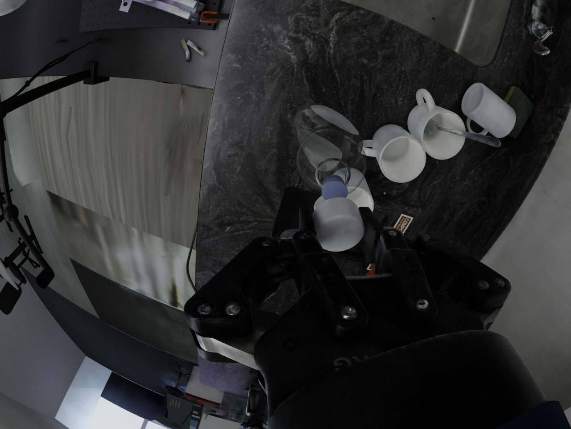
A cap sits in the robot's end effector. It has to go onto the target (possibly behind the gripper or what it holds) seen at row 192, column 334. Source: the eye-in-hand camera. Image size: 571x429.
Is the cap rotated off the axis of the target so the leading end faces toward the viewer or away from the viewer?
toward
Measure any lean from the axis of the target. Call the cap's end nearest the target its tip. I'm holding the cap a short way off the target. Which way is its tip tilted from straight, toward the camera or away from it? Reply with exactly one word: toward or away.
toward
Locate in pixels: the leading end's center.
(335, 216)
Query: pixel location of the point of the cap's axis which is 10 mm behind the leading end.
(338, 226)
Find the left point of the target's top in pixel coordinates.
(321, 193)
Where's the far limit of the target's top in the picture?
(335, 204)
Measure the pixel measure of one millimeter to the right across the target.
1.3
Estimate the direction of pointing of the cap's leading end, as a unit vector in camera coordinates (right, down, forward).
[-0.02, -0.64, 0.77]
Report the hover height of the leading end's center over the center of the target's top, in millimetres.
36
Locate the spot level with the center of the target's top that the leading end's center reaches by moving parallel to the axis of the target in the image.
(334, 190)
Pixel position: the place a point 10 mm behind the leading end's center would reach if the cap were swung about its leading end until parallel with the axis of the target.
(336, 225)
